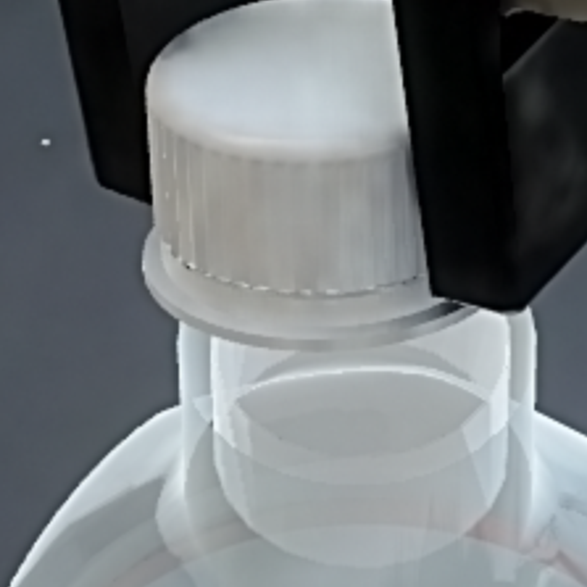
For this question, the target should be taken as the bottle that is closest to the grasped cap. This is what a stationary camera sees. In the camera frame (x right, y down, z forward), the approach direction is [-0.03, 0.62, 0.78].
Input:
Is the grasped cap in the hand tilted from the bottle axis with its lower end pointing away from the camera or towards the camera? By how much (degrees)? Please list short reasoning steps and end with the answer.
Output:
Lower end at [330, 265]
10 mm back along its center line: [324, 144]
If it were straight, that would be at [330, 177]
The difference has a component of 40.1 px away from the camera
At about 10.62 px/mm, that's 40.1 / 10.62 = 3.8 mm
Its rear end leans asin(3.8 / 10) = 22° that way, so its lower end points towards the camera
=> Towards, 22°
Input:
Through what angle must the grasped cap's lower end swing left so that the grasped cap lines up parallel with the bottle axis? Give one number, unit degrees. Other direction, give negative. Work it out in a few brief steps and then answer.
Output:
Lower end at [330, 265]
10 mm back along its center line: [324, 144]
If it were straight, that would be at [330, 177]
The difference has a component of 5.8 px left
At about 13.9 px/mm, that's 5.8 / 13.9 = 0.4 mm
Its rear end leans asin(0.4 / 10) = 2° that way, so its lower end points right
=> 2
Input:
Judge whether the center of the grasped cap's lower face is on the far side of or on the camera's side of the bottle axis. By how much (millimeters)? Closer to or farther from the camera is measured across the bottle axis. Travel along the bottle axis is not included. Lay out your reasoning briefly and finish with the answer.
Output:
Lower end at [330, 265], bottle at [361, 339]
Gap along the axis ≈ 6.5 mm
Pushed straight on, it lands at [330, 321]
Its miss has a component of 17.7 px away from the camera
Scale that way ≈ 10.59 px/mm
Offset = 17.7 / 10.59 = 1.7 mm
=> Far side, 1.7 mm
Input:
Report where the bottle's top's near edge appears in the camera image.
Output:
[361, 459]
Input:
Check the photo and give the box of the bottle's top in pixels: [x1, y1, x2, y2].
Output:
[212, 224, 510, 457]
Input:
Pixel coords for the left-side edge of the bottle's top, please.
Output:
[210, 338]
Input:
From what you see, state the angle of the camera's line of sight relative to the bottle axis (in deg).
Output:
39°
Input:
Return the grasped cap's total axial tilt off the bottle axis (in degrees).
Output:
22°
